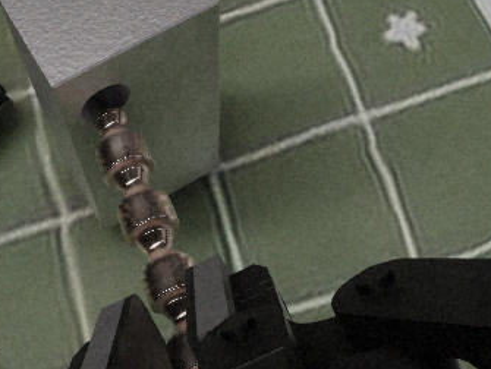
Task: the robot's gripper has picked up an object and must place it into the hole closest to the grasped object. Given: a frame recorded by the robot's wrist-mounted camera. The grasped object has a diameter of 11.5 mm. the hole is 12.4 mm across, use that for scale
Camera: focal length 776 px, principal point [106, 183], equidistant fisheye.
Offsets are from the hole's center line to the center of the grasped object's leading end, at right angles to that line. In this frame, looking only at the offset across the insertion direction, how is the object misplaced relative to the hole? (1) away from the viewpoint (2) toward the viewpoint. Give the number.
1
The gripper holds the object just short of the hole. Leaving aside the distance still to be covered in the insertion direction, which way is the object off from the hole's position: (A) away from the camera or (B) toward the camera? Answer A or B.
A
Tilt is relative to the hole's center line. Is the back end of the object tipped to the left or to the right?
left
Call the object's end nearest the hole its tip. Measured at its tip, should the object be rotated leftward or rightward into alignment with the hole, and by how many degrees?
Leftward, 9°
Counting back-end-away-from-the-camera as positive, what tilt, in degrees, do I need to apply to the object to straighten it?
10 degrees
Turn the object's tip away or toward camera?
toward
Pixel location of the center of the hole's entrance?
[105, 103]
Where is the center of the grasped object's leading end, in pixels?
[108, 118]
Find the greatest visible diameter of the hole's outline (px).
56
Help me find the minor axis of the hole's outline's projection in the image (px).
27
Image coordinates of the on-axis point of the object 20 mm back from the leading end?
[136, 188]
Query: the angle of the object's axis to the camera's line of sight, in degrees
53
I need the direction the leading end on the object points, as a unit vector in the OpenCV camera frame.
[-0.29, -0.79, 0.54]
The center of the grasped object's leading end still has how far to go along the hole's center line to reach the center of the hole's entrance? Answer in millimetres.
1.3 mm
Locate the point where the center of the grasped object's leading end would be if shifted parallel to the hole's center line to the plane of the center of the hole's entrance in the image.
[106, 114]
